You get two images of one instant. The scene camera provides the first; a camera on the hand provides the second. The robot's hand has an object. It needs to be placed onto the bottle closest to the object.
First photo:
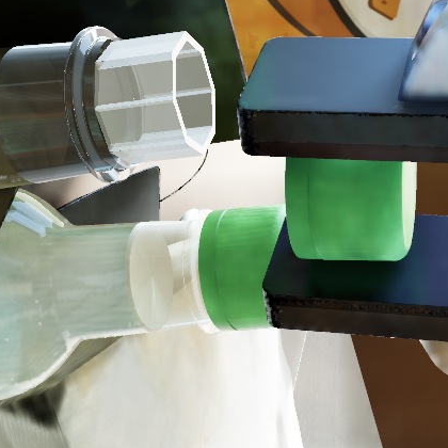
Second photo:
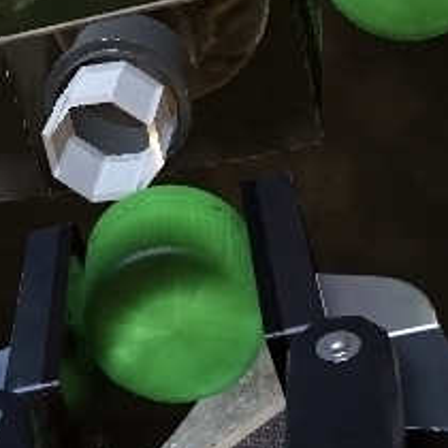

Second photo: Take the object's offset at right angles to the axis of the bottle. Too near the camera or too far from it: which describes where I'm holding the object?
Too far from it.
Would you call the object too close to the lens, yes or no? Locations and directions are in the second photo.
No
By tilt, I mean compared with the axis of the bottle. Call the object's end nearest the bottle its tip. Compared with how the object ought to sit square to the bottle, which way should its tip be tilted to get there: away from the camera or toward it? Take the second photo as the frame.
Toward it
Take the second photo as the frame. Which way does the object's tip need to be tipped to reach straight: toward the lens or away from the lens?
Toward the lens, by 3.2°.
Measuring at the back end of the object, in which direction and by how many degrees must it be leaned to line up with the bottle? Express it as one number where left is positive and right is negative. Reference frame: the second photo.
+7.5°
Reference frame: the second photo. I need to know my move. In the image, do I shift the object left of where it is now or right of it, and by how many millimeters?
Left of it, 15.3 mm
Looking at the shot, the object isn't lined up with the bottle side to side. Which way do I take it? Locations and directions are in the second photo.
Left
